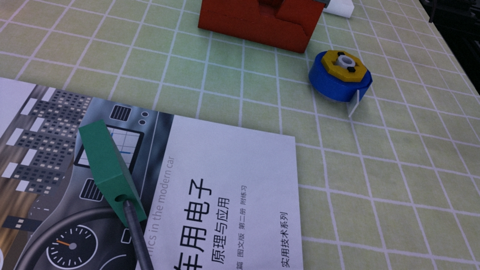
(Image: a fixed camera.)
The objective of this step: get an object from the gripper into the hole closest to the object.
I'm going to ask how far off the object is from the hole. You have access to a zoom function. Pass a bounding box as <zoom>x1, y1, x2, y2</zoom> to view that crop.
<zoom>90, 160, 190, 260</zoom>
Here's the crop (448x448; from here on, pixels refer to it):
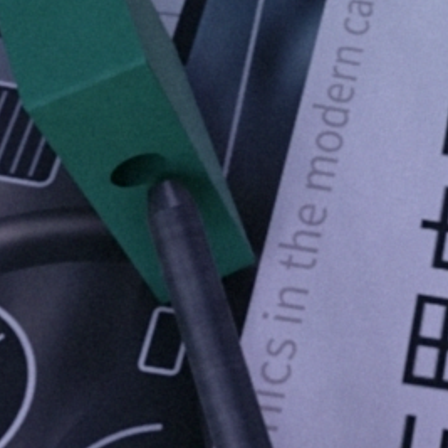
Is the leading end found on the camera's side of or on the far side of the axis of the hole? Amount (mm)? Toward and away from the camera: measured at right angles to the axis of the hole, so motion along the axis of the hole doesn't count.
far side, 2.1 mm
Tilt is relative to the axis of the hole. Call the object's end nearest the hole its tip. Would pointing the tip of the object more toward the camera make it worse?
Yes
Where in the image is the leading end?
(163, 186)
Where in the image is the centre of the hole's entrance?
(139, 170)
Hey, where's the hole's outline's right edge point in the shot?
(167, 159)
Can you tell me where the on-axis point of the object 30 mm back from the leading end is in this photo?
(238, 429)
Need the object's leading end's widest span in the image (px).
43 px
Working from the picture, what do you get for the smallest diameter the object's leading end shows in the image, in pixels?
11 px
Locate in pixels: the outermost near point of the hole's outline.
(134, 156)
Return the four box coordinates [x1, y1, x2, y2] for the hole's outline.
[110, 153, 167, 187]
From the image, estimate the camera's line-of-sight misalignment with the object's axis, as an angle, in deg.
74°
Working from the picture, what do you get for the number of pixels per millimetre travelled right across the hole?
8.9
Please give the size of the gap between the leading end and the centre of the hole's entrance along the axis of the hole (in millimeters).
2.1 mm
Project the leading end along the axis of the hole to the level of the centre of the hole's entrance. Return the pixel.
(158, 172)
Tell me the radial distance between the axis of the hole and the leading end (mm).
2.9 mm
